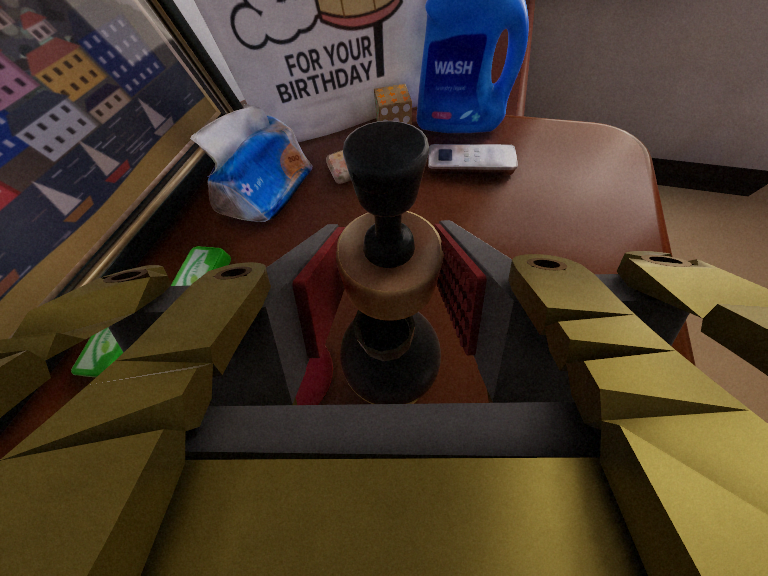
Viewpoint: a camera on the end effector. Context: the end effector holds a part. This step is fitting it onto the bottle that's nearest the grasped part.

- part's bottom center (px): [390, 279]
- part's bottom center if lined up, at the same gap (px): [378, 298]
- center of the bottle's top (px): [383, 323]
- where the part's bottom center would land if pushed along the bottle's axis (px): [392, 308]
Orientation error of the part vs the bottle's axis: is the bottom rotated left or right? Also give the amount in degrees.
left, 2°
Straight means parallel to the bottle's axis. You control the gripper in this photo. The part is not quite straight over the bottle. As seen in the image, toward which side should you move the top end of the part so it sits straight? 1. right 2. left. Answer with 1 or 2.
2
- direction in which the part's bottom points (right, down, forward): [0.04, 0.48, 0.87]
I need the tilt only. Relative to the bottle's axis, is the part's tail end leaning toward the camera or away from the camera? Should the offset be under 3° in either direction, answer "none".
none
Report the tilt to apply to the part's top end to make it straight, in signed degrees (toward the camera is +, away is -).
+2°
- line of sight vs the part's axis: 31°
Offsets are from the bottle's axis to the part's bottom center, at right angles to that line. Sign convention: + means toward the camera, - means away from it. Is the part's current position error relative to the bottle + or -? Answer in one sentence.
The error is -.
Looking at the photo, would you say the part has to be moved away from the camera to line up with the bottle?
No
